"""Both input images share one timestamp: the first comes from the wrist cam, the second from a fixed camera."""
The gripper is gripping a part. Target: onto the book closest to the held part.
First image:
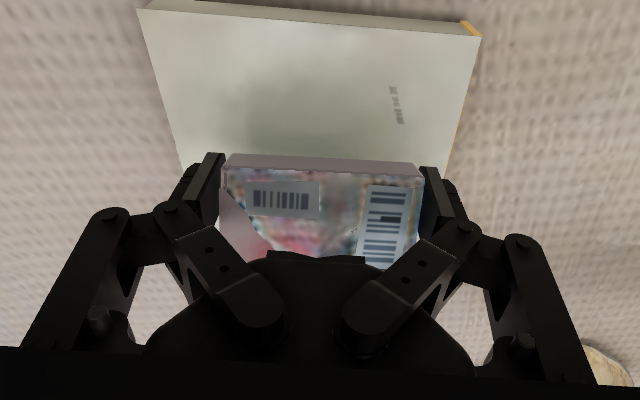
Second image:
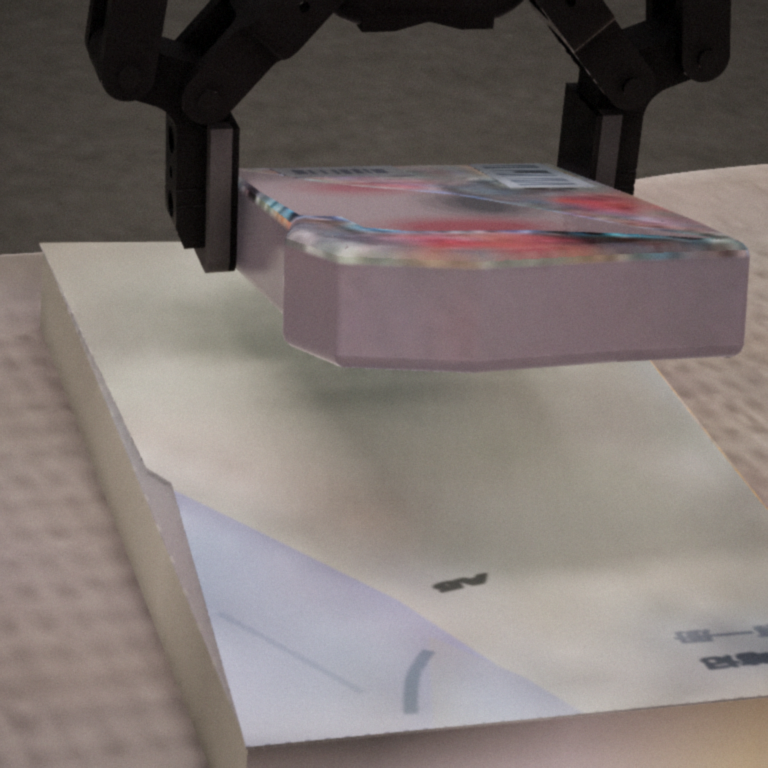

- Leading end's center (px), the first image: (309, 271)
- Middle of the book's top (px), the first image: (311, 210)
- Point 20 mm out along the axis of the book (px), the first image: (310, 234)
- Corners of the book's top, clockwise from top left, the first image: (136, 10), (488, 18), (406, 319), (213, 317)
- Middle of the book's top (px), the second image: (421, 434)
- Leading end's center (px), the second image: (454, 311)
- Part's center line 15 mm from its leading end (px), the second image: (456, 243)
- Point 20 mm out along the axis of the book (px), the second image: (432, 359)
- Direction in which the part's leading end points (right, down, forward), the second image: [-0.02, 0.97, 0.23]
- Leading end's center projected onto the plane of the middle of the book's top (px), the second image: (433, 455)
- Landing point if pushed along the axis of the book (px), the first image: (311, 222)

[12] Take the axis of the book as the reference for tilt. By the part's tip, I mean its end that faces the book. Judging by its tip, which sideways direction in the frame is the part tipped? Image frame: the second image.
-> Right

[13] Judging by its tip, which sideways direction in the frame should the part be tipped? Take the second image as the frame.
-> Left

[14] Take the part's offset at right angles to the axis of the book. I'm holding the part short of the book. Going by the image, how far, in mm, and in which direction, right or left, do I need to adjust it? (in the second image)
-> 3.3 mm, left

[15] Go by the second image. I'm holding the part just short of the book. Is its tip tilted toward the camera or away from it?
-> Toward the camera.

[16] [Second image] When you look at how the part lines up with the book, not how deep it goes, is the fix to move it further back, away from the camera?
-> Yes

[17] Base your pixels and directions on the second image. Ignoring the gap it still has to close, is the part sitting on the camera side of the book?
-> Yes

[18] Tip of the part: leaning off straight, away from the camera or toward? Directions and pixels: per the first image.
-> Away

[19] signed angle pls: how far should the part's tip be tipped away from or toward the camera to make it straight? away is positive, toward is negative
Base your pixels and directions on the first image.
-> -17°
